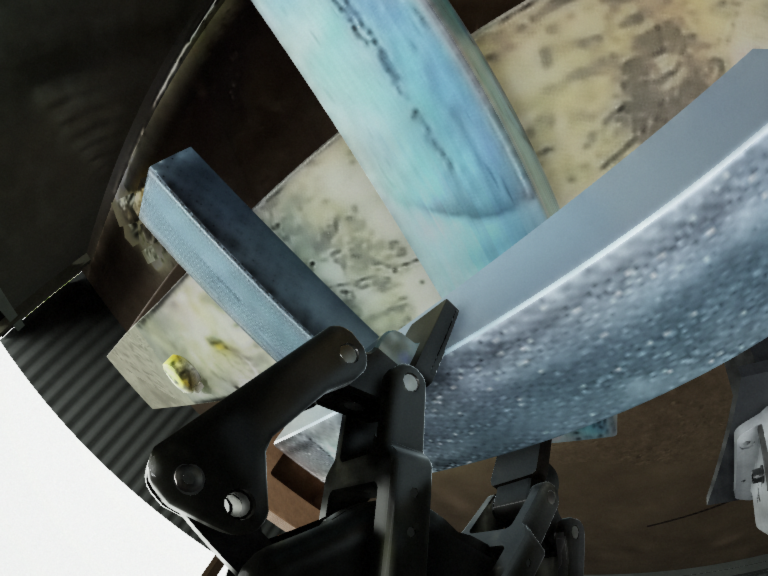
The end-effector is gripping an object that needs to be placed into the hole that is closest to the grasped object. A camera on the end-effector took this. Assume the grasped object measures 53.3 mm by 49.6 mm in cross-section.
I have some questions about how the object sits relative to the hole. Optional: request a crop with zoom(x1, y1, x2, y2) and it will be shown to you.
zoom(160, 126, 610, 576)
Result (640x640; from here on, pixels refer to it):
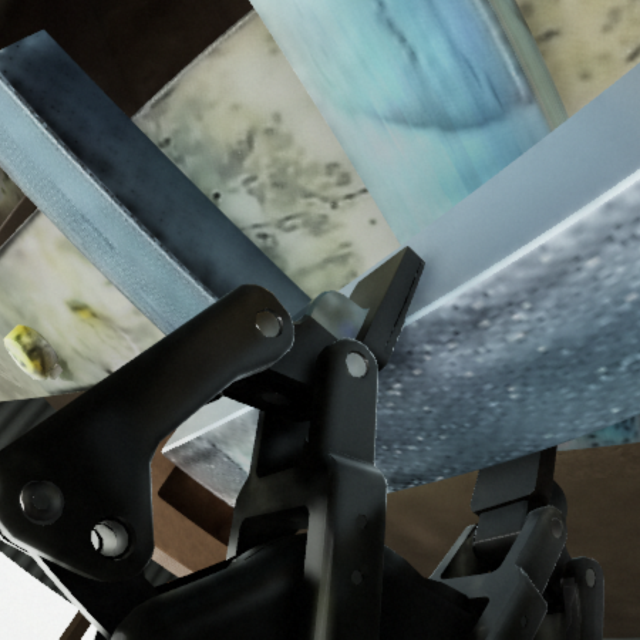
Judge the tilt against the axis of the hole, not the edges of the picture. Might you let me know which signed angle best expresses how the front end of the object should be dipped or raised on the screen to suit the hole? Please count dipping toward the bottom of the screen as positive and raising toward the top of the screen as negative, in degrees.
-5°
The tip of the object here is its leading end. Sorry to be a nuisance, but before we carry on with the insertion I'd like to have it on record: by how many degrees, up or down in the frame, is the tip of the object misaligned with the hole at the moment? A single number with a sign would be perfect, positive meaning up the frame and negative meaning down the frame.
-5°
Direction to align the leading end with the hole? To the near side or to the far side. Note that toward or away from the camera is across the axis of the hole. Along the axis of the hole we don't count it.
far side
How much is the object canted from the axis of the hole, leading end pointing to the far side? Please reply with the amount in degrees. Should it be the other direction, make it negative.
3
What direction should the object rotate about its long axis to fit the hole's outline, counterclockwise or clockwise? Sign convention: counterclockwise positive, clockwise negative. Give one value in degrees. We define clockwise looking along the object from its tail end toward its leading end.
1
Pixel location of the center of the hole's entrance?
(221, 486)
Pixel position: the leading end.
(232, 447)
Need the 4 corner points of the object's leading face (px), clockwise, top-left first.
(215, 375), (295, 441), (250, 521), (159, 452)
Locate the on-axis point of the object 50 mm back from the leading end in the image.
(286, 425)
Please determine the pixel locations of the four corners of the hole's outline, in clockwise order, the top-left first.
(207, 417), (280, 477), (237, 553), (155, 494)
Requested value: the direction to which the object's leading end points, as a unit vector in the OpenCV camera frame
[-0.56, 0.50, 0.66]
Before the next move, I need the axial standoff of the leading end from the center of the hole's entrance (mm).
26 mm
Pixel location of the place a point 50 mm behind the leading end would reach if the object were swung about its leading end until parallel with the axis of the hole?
(293, 435)
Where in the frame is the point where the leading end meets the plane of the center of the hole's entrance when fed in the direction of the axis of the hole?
(207, 452)
